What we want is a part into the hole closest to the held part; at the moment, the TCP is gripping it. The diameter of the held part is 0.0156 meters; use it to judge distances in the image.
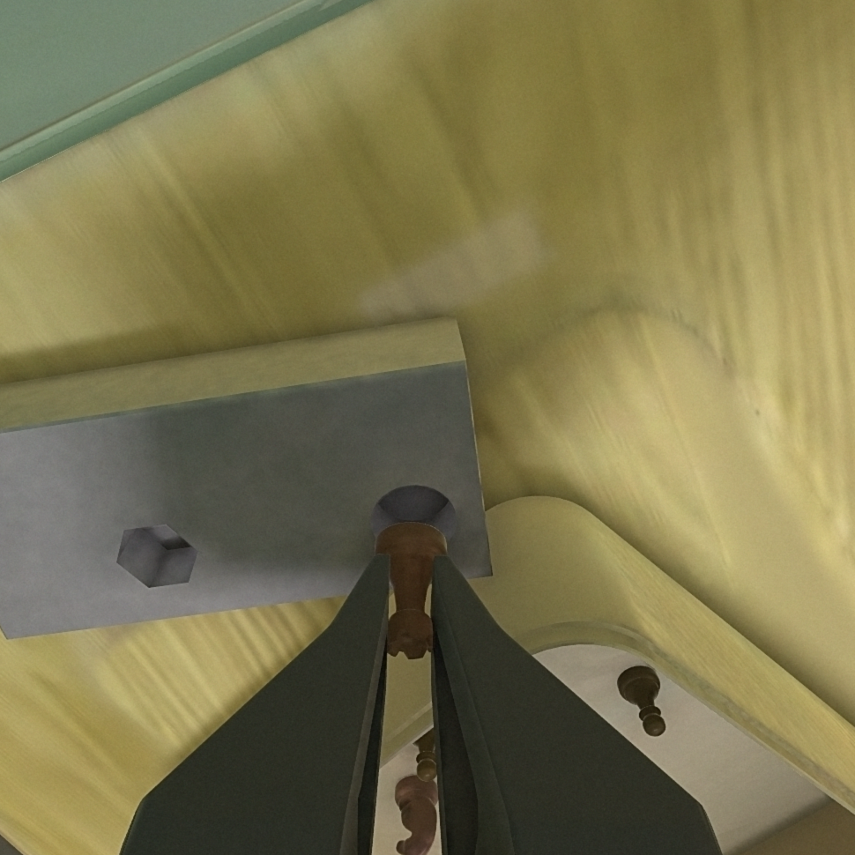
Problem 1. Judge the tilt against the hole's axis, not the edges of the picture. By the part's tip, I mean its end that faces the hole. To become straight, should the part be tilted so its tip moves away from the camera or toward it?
It should be tilted so its tip moves away from the camera.
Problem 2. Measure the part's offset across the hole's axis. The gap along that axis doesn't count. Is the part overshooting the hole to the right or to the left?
left
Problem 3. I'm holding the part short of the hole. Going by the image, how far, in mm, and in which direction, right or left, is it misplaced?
0.8 mm, left
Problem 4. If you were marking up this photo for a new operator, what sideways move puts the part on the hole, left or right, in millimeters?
Right, 0.8 mm
